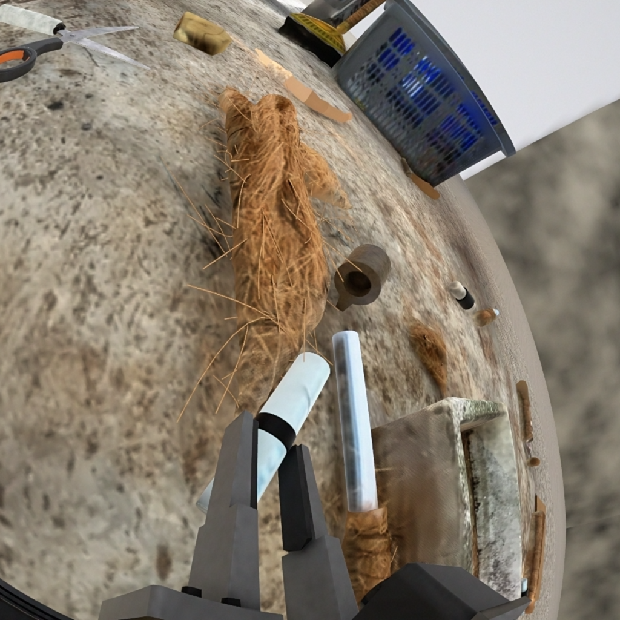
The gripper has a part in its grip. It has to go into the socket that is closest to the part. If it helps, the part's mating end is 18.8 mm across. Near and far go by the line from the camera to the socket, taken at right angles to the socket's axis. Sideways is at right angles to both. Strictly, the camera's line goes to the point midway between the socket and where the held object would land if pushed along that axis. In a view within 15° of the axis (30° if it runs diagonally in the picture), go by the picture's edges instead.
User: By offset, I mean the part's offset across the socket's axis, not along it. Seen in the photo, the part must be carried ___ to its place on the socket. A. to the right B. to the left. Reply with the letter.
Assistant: B

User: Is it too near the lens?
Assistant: No
